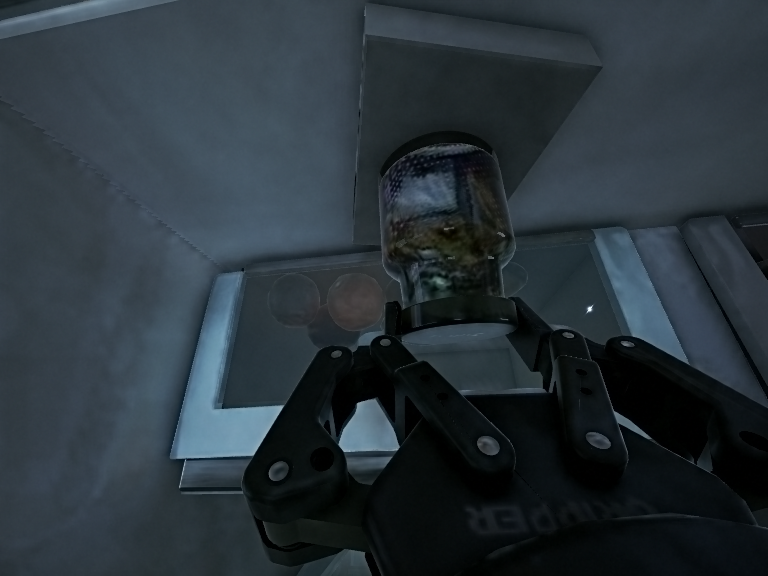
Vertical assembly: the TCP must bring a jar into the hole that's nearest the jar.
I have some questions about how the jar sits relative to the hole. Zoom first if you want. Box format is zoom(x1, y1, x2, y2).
zoom(320, 30, 710, 420)
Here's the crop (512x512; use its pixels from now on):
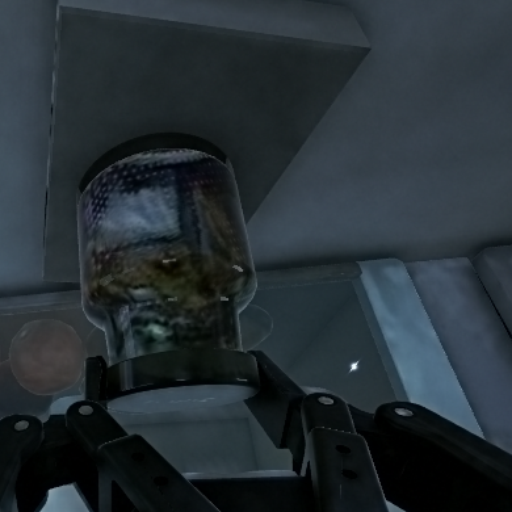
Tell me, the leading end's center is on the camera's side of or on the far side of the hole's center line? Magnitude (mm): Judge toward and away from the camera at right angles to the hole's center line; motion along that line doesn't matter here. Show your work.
Leading end at [153, 202], hole at [153, 201]
Gap along the axis ≈ 5.8 mm
Pushed straight in, it lands at [152, 193]
Its miss has a component of 8.2 px towards the camera
Scale that way ≈ 1.56 px/mm
Offset = 8.2 / 1.56 = 5.3 mm
=> Camera's side, 5.3 mm
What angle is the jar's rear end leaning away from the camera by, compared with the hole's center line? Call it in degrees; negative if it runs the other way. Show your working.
If it were straight, the jar would be seen about 47° from end-on
It's seen about 54° from end-on
Its rear end leans 54 - 47 = 7° away from the camera, so its leading end points towards the camera
=> 7
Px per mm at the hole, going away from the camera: 1.5
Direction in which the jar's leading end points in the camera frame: [-0.05, -0.95, 0.32]
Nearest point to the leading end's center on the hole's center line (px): [154, 210]
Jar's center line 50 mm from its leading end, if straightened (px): [166, 297]
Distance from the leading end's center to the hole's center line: 5.2 mm
